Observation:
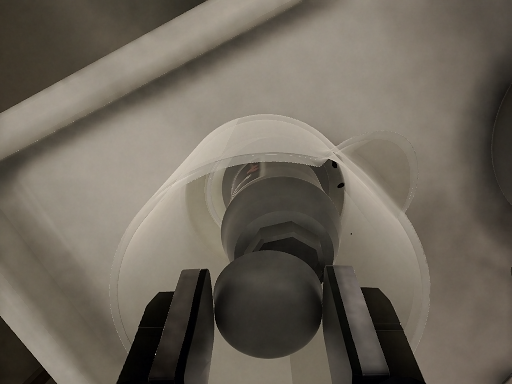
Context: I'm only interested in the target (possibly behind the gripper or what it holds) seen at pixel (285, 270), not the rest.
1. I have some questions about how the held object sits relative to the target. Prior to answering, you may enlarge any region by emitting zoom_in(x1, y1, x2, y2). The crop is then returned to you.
zoom_in(190, 174, 400, 384)
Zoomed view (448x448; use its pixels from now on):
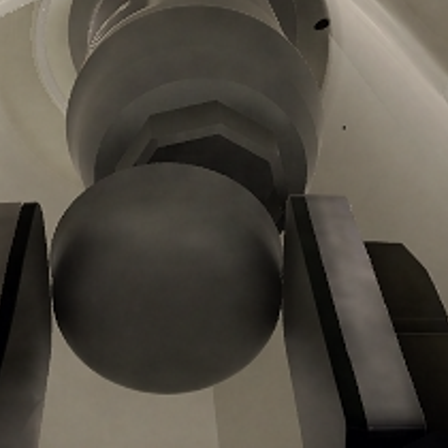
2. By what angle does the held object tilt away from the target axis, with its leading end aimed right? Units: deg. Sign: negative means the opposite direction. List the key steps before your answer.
Leading end at (166, 264)
10 mm back along its center line: (167, 315)
If it were straight, that would be at (168, 311)
The difference has a component of 1.7 px left
At about 8.45 px/mm, that's 1.7 / 8.45 = 0.2 mm
Its back end leans asin(0.2 / 10) = 1° that way, so its leading end points right
So: 1
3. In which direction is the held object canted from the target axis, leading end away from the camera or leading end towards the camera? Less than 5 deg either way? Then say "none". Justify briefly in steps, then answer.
If it were straight, the held object would be seen about 33° from end-on
It's seen about 36° from end-on
Its back end leans 36 - 33 = 3° away from the camera, so its leading end points towards the camera
So: none
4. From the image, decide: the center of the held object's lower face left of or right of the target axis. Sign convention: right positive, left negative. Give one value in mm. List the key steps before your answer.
Leading end at (166, 264), target at (204, 205)
Gap along the axis ≈ 6.5 mm
Pushed straight on, it lands at (164, 236)
Its miss has a component of 42.1 px left
Scale that way ≈ 7.51 px/mm
Offset = 42.1 / 7.51 = 5.6 mm
So: -5.6
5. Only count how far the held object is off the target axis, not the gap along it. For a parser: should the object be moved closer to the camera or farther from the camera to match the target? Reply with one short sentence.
It should be moved closer to the camera.
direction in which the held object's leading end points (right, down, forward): [0.01, -0.39, 0.92]
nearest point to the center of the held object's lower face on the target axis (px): (207, 231)
